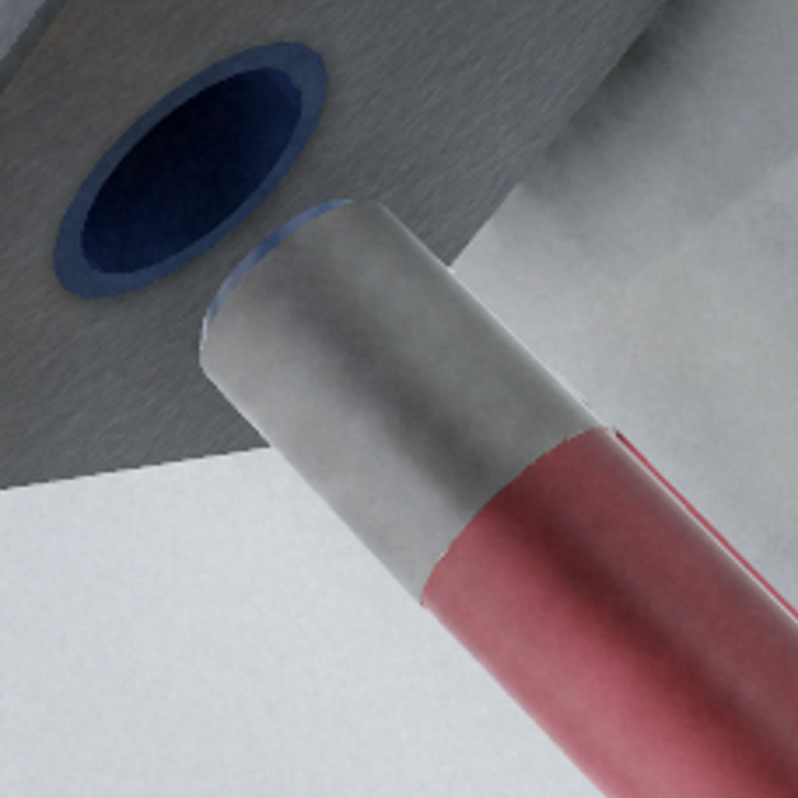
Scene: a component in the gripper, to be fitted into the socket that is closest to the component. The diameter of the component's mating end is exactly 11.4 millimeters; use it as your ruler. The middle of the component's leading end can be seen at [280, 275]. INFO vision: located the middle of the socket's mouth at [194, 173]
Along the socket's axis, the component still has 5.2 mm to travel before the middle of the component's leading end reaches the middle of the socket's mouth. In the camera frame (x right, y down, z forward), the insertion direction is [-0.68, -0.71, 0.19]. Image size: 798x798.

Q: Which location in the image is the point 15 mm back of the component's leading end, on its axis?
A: [502, 503]
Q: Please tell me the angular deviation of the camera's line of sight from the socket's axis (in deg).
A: 66
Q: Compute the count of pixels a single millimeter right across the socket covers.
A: 22.2
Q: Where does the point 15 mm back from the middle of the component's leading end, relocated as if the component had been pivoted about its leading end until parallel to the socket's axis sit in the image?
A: [497, 508]
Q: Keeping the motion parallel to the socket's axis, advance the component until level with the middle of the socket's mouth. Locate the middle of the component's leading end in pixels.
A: [208, 197]
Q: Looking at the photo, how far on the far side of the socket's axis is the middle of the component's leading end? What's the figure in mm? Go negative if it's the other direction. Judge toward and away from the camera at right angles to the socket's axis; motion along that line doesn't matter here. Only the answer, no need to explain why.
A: 3.0
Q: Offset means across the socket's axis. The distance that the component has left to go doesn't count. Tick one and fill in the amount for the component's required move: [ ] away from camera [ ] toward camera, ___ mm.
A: Toward camera, 3.0 mm
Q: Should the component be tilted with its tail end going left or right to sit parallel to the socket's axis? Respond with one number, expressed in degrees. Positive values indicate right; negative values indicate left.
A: -1
